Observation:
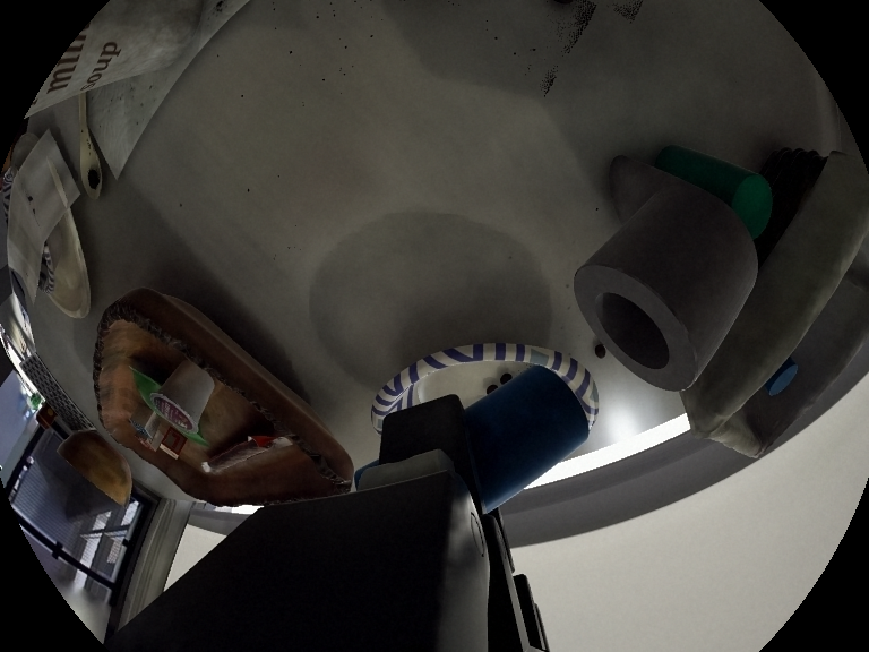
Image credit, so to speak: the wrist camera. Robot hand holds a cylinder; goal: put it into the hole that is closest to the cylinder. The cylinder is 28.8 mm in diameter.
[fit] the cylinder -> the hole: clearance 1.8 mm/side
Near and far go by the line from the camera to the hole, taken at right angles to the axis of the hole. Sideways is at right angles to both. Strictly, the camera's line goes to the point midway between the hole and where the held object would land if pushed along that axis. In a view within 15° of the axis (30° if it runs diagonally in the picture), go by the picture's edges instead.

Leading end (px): [557, 404]
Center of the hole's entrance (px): [630, 332]
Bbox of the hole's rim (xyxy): [594, 292, 669, 369]
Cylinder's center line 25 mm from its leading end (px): [489, 452]
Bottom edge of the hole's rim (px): [663, 367]
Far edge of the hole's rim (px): [617, 346]
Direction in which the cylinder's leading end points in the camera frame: [0.86, -0.47, 0.20]
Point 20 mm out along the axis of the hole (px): [590, 374]
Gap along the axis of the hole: 34 mm
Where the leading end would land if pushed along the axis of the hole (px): [629, 331]
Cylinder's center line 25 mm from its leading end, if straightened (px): [493, 458]
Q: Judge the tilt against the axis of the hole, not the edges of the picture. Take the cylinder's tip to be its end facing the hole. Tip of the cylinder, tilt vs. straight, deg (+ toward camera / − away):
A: -15°
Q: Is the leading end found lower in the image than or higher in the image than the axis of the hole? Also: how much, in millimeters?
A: 0 mm
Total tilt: 16 degrees
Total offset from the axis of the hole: 1 mm
